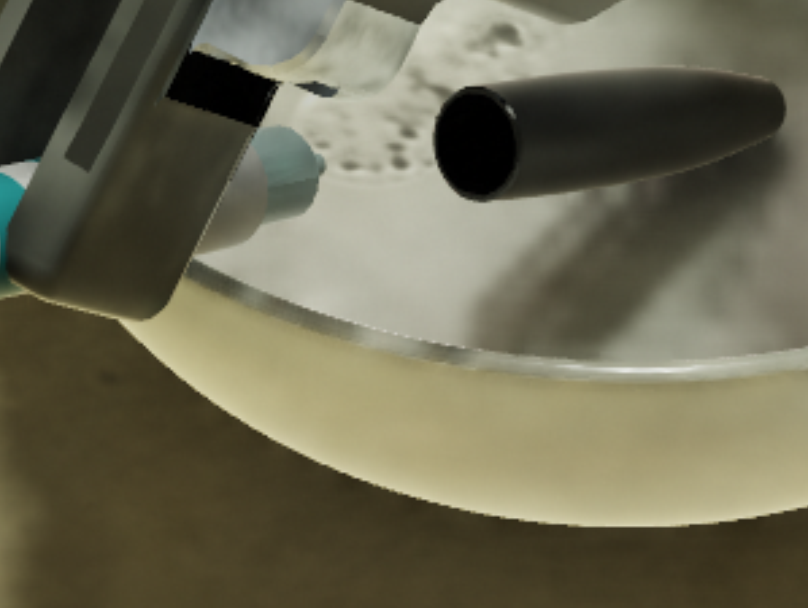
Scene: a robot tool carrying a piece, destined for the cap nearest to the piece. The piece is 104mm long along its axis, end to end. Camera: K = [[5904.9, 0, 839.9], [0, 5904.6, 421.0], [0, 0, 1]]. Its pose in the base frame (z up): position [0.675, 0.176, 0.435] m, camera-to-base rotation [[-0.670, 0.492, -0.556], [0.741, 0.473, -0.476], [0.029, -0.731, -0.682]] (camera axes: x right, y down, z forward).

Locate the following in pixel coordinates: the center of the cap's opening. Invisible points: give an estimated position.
(475, 144)

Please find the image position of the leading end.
(321, 163)

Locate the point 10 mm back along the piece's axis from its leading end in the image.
(259, 177)

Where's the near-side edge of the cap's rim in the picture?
(515, 139)

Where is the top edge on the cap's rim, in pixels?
(468, 93)

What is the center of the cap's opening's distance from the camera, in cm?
61.8 cm

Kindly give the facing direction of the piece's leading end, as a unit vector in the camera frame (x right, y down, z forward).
[0.53, -0.17, 0.83]

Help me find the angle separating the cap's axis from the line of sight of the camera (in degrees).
40

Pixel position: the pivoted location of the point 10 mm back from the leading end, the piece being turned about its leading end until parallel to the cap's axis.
(253, 172)

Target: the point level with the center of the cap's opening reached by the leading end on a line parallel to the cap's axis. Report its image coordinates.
(514, 138)

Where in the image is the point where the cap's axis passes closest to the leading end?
(281, 169)

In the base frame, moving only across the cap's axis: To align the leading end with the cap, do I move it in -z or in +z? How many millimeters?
3 mm -z

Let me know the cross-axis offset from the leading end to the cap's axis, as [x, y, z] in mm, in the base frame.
[1.3, -4.4, -2.6]

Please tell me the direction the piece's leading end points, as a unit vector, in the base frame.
[-0.90, -0.08, -0.43]

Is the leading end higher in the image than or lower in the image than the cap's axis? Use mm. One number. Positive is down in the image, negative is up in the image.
0

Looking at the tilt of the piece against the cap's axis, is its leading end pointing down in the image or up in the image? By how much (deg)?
3 degrees up

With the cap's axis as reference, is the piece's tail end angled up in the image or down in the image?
Down

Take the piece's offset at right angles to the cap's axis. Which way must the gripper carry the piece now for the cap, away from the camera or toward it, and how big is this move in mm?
Away from the camera, 5 mm.

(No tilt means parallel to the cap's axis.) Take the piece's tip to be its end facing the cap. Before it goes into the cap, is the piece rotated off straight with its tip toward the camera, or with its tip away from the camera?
It's rotated with its tip away from the camera.

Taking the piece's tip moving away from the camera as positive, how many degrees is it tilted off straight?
4°

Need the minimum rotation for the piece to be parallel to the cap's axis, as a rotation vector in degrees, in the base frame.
[2, 0, -4]
